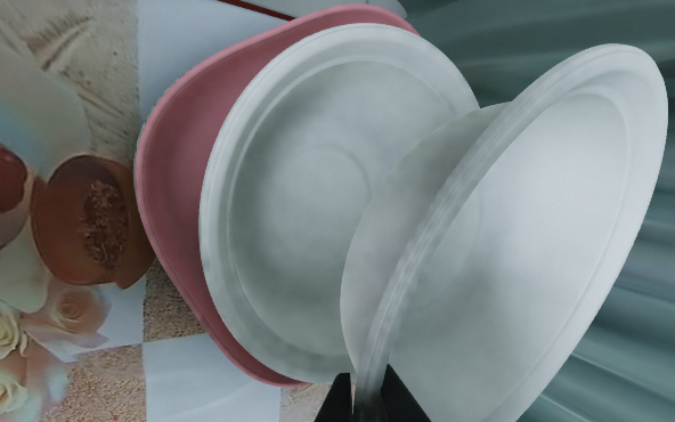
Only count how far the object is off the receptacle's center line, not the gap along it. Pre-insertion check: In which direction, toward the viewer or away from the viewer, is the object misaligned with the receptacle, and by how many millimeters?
Away from the viewer, 5.9 mm
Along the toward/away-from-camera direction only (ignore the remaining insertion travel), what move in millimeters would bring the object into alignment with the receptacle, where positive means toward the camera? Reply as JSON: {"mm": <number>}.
{"mm": 5.9}
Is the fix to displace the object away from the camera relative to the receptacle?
No
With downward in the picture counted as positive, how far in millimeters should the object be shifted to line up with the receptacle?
-1.5 mm
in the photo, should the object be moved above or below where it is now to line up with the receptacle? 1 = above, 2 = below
1
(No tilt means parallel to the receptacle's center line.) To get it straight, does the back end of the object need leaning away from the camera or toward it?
Toward the camera
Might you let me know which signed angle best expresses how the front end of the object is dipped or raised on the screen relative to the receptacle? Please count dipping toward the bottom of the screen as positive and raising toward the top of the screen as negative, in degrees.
-8.9°
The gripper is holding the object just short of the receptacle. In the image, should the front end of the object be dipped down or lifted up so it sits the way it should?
down
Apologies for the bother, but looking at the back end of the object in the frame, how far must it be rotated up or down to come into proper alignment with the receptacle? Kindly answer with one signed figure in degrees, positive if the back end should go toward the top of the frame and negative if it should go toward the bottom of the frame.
+8.9°
